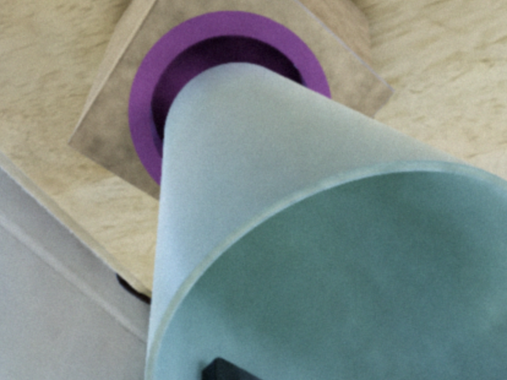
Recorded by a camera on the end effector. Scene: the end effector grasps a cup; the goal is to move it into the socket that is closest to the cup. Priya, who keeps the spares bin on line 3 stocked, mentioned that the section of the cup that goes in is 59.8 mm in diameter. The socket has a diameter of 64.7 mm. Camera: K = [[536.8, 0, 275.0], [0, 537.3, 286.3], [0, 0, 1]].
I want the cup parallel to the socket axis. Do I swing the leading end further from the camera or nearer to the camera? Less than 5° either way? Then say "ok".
ok

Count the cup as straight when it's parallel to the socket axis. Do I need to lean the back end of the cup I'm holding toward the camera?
Yes.

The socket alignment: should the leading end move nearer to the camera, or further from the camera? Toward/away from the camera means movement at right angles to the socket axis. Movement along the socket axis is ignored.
Nearer

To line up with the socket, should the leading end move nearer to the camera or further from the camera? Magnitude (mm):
Nearer, 3.3 mm

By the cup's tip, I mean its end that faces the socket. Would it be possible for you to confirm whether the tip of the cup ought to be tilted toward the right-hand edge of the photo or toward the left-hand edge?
It ought to be tilted toward the right-hand edge.

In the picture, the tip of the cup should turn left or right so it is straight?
right

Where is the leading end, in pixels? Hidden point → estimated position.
[235, 136]

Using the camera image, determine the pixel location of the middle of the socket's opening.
[233, 123]

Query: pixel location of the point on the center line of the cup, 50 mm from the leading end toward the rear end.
[268, 193]

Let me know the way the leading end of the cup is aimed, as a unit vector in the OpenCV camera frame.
[-0.27, -0.58, 0.77]

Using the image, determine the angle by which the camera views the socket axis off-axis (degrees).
19°

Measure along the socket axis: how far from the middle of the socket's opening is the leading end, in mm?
5.2 mm

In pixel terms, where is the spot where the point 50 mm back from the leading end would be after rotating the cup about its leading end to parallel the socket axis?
[248, 190]

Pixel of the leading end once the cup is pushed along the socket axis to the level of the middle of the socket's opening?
[234, 131]

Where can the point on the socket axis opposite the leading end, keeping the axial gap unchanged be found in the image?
[234, 127]
